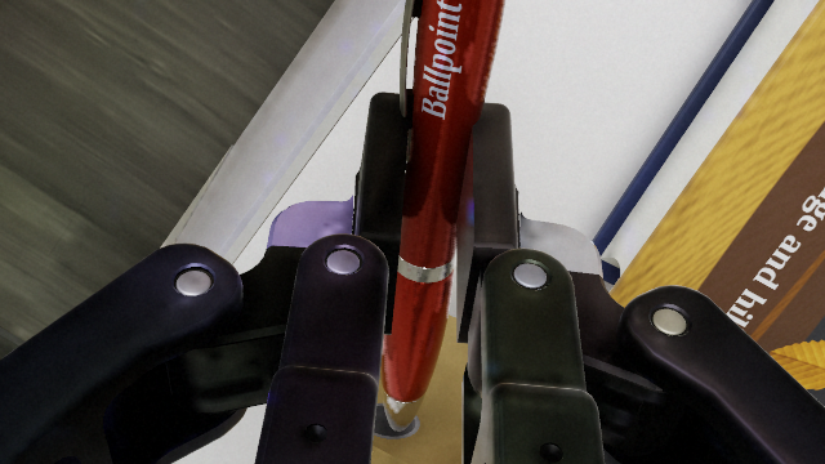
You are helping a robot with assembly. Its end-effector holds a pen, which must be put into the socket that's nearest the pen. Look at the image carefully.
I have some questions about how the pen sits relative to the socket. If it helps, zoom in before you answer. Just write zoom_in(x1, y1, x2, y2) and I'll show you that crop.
zoom_in(240, 164, 540, 464)
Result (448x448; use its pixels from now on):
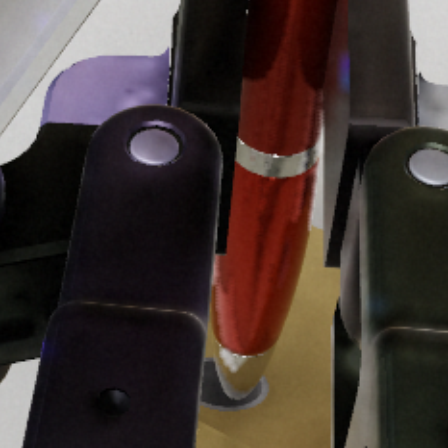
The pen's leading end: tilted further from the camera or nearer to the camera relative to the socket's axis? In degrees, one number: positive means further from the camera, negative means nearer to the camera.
+20
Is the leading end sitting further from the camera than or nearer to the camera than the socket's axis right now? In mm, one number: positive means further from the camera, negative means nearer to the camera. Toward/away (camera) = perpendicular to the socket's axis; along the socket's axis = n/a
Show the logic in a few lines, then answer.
Leading end at (236, 390), socket at (222, 383)
Gap along the axis ≈ 1.3 mm
Pushed straight in, it lands at (235, 397)
Its miss has a component of 12.6 px nearer to the camera
Scale that way ≈ 3.71 px/mm
Offset = 12.6 / 3.71 = 3.4 mm
=> -3.4
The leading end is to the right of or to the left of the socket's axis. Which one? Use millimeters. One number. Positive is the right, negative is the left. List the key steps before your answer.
Leading end at (236, 390), socket at (222, 383)
Gap along the axis ≈ 1.3 mm
Pushed straight in, it lands at (235, 397)
Its miss has a component of 14.8 px to the right
Scale that way ≈ 6.45 px/mm
Offset = 14.8 / 6.45 = 2.3 mm
=> +2.3
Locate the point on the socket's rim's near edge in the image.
(219, 406)
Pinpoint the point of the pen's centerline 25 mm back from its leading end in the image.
(252, 285)
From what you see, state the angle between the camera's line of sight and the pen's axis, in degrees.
36
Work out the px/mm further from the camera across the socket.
3.7
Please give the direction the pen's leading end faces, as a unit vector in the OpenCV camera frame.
[-0.10, 0.73, 0.67]
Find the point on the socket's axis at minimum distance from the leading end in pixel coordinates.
(223, 375)
